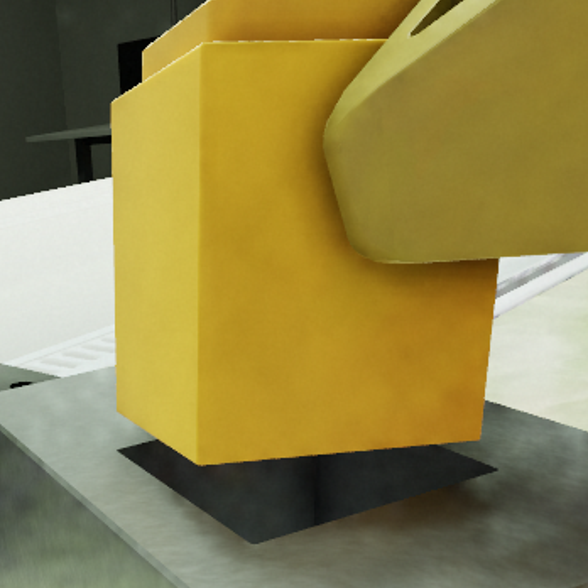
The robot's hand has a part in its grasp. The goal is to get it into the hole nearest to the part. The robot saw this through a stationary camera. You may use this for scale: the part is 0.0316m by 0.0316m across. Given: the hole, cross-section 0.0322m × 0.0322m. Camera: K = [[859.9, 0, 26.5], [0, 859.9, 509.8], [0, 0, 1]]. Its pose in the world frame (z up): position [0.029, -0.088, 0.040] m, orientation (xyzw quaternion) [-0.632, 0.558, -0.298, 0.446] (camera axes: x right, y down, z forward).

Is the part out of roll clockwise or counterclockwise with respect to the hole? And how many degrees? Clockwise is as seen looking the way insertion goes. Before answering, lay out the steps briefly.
Across its bottom, its midline runs from [150, 435] to [397, 414]
Matched to the hole, that would run from [159, 439] to [382, 410]
So it's rolled about 10° clockwise
Final answer: 10° clockwise

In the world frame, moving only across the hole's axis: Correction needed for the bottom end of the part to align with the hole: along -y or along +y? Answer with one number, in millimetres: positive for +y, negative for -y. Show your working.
Move right ≈ 1.6 mm, along [-0.06, -1.00, 0.00]
Move farther from the camera ≈ 0.3 mm, along [1.00, -0.06, 0.00]
y: 1.6 × -1.0 + 0.3 × -0.06 = -1.6 mm
Final answer: -1.6

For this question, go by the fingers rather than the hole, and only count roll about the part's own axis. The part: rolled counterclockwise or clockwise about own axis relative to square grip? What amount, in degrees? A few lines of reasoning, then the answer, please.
Across its bottom, its midline runs from [150, 435] to [397, 414]
Square in the fingers, that would run from [161, 440] to [381, 410]
So it's rolled about 11° clockwise
Final answer: 11° clockwise

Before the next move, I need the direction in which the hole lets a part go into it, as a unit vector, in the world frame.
[0.00, 0.00, -1.00]

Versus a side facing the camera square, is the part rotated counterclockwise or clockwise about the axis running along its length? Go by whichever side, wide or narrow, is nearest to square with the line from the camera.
counterclockwise

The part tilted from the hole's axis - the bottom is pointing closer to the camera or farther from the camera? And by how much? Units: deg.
9° closer

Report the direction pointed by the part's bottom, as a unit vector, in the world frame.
[-0.15, 0.04, -0.99]

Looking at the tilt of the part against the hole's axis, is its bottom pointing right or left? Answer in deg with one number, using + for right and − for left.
-2

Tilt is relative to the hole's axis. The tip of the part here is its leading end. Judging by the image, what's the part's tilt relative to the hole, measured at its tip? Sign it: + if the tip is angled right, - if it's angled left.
-2°

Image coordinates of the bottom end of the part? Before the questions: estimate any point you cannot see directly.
[276, 424]

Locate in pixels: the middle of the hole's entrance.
[290, 459]

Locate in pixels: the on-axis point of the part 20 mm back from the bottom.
[283, 251]

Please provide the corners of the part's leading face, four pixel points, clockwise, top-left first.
[115, 411], [333, 394], [482, 440], [197, 466]

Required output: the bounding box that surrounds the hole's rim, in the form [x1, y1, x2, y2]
[115, 398, 500, 545]

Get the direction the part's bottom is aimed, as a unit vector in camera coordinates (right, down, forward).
[0.05, 0.95, 0.29]

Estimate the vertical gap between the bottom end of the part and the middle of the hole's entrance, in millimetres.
4.7

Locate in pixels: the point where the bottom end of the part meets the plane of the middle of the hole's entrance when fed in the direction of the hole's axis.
[276, 460]
